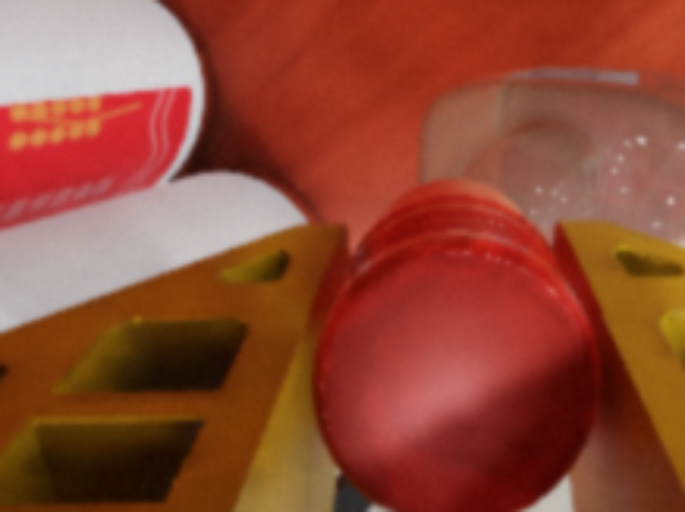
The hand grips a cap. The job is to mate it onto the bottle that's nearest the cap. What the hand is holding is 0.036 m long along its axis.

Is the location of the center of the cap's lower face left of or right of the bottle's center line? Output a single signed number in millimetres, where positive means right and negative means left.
-1.6
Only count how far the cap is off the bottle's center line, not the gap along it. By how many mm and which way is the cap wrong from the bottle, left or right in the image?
1.6 mm left
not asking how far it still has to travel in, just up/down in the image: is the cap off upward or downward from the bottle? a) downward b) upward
a
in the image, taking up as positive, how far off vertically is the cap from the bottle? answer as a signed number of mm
-1.9 mm
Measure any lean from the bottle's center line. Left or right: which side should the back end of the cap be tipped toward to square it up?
Left
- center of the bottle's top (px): (516, 203)
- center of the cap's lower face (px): (452, 267)
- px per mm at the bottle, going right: 6.6
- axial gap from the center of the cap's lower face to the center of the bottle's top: 30.9 mm
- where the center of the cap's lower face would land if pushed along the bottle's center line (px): (505, 215)
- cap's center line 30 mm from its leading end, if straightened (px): (359, 357)
